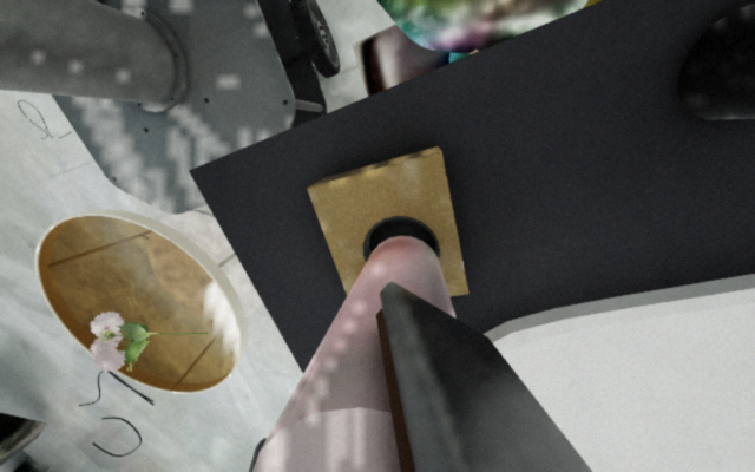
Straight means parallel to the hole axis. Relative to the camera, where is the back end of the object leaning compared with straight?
Toward the camera
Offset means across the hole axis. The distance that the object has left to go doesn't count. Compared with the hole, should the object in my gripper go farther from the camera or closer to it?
It should go closer to the camera.
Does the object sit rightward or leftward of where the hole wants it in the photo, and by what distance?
Rightward, 3.0 mm
